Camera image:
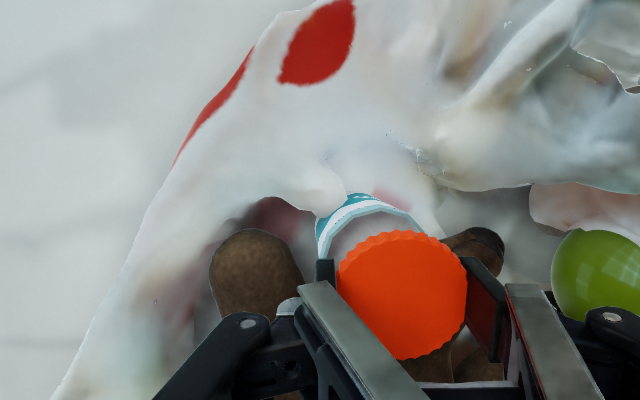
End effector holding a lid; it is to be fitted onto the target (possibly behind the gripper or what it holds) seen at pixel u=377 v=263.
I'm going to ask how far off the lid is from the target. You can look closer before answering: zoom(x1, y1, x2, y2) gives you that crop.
zoom(280, 150, 500, 370)
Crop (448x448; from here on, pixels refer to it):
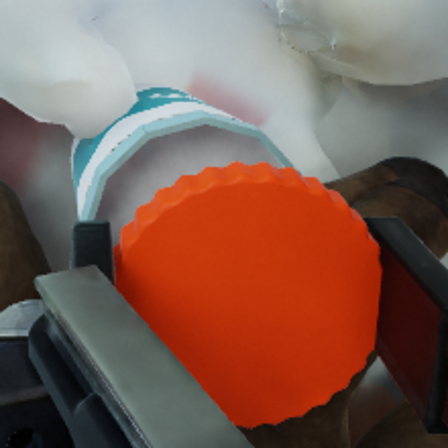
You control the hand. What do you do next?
Tilt the lid's rear end 7° right and 3° up in the image, pivoting on its leading end. Shift the lid 5.7 mm left and 8.3 mm up in the image. Then slide it straight on.
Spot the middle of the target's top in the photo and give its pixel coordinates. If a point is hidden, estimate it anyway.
[198, 230]
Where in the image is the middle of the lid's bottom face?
[239, 288]
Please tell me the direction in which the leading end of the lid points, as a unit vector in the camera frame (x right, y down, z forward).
[-0.01, -0.28, 0.96]
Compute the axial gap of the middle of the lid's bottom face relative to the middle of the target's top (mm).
9.1 mm
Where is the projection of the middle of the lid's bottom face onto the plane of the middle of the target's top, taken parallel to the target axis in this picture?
[225, 268]
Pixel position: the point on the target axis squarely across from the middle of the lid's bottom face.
[211, 248]
